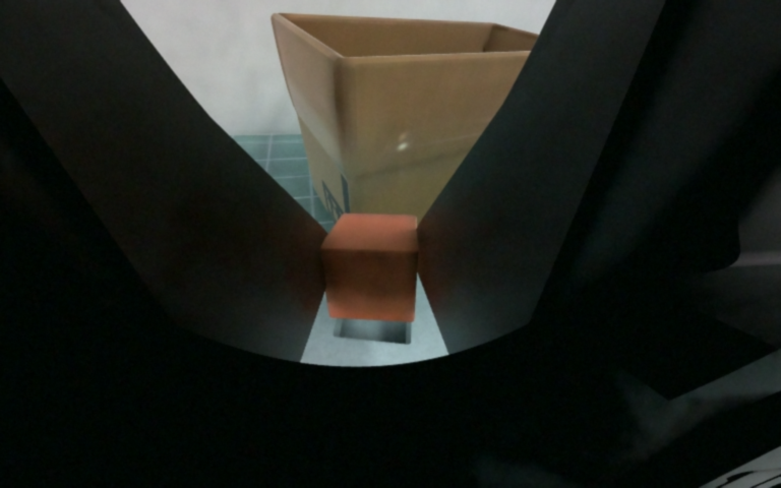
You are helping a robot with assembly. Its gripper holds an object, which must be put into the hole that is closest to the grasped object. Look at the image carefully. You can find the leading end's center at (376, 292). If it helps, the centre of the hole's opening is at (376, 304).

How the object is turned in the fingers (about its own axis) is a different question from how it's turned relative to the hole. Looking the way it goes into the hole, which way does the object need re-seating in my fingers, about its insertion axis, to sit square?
Counterclockwise
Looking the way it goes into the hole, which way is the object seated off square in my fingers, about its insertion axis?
Clockwise
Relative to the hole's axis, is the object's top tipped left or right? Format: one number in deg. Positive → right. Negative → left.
-5
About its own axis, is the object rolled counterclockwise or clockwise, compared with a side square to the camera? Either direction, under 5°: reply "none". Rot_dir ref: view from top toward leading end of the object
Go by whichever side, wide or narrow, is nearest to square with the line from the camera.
clockwise
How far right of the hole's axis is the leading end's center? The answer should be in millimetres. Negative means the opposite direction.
-0.3
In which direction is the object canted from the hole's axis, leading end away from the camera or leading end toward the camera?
toward
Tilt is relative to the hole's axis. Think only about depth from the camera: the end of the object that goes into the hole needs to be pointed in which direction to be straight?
Away from the camera
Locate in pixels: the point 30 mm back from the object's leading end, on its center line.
(374, 237)
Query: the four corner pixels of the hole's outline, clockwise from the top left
(347, 270), (412, 278), (411, 344), (332, 336)
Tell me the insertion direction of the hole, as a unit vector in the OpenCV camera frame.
[-0.08, 0.65, 0.76]
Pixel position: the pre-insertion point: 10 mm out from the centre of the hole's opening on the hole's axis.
(377, 295)
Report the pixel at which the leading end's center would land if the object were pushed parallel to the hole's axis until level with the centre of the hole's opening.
(375, 304)
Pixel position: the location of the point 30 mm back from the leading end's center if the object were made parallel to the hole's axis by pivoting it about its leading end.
(379, 254)
